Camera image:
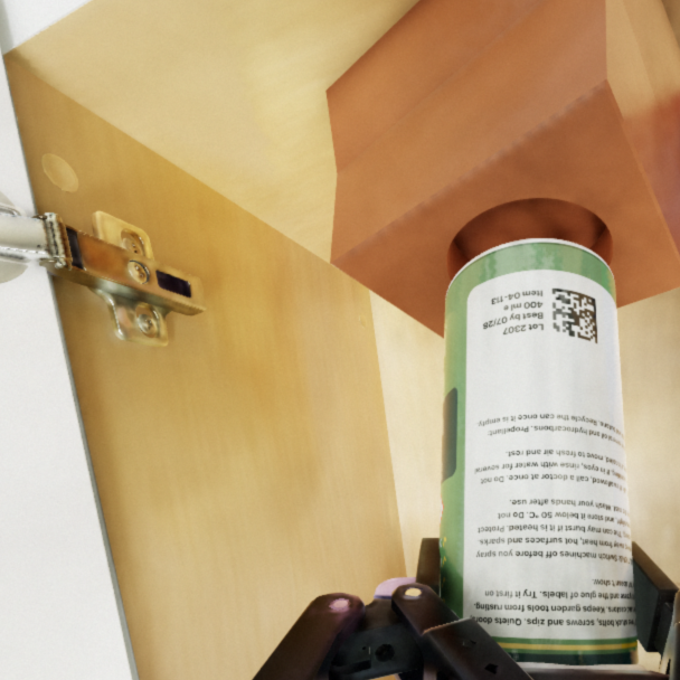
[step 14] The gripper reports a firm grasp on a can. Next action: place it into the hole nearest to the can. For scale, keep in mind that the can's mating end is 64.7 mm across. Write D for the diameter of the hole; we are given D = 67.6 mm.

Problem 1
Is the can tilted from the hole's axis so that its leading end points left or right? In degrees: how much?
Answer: 1° left
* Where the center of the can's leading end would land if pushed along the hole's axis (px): (528, 251)
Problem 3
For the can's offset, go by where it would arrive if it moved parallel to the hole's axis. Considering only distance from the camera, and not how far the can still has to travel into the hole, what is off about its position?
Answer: It is too close to the camera
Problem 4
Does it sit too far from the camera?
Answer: No.
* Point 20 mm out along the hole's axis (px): (526, 309)
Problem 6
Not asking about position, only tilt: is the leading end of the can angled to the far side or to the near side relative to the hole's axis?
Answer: Far side
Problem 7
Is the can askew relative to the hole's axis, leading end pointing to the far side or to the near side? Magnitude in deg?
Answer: 3° to the far side
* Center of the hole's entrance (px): (527, 265)
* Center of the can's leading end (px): (527, 299)
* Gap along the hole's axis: 21 mm
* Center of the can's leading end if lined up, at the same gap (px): (526, 311)
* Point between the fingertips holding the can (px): (523, 557)
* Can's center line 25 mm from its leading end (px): (528, 357)
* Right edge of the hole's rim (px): (611, 258)
